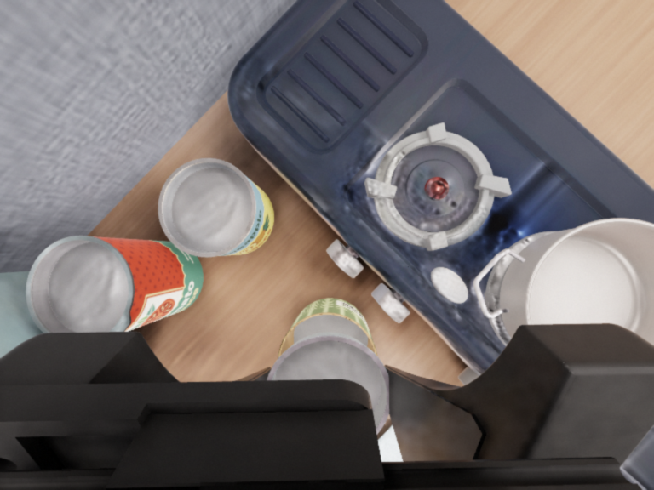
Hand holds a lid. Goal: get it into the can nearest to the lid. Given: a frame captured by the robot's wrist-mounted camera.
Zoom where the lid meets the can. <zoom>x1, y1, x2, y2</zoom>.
<zoom>200, 250, 410, 460</zoom>
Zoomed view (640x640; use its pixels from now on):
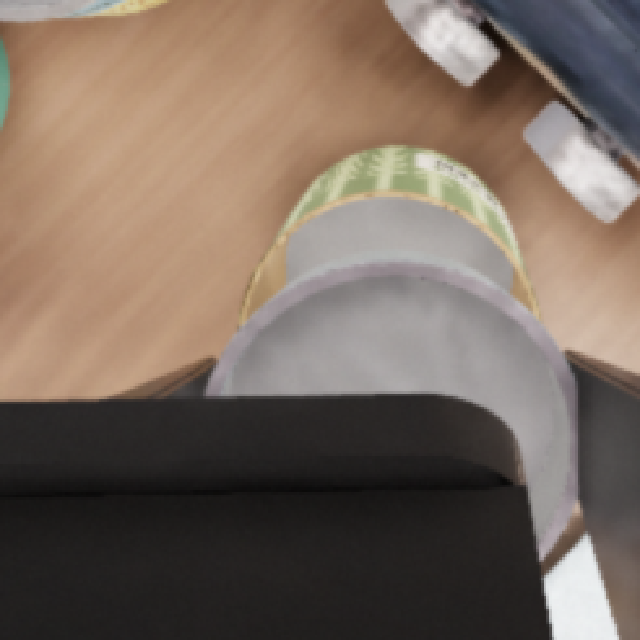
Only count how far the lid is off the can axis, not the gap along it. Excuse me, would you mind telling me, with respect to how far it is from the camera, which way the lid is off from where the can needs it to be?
Too far from the camera
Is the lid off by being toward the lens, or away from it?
Away from the lens, 1.4 mm.
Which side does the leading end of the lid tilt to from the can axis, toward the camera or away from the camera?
toward
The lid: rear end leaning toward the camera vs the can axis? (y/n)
no
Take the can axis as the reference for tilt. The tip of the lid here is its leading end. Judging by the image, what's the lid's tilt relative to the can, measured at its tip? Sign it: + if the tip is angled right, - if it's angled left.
-4°
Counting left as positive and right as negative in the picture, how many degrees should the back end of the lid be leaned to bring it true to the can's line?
4°
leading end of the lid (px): (391, 409)
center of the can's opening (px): (389, 343)
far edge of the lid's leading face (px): (377, 564)
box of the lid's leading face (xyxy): [224, 249, 556, 564]
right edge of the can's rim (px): (537, 358)
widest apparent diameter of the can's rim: 297 px
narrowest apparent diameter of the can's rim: 288 px
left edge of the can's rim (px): (243, 329)
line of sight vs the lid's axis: 32°
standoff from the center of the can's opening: 23.9 mm
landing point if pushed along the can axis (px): (395, 351)
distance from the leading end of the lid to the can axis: 1.9 mm
